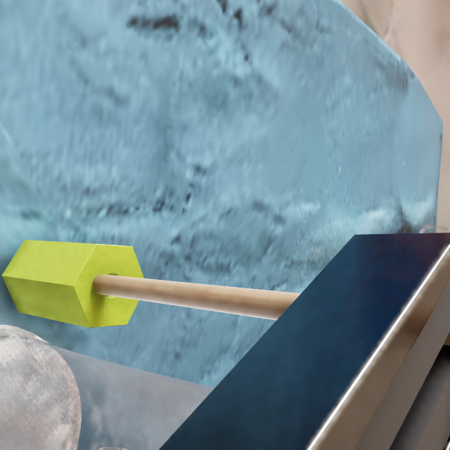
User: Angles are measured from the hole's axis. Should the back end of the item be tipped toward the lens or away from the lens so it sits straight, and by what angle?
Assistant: Away from the lens, 9°
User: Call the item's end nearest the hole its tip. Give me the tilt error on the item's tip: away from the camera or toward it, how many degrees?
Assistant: Away from the camera, 9°
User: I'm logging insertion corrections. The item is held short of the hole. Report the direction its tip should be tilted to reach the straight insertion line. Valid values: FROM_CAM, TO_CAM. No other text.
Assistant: TO_CAM
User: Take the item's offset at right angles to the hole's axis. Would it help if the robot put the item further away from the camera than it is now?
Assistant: Yes
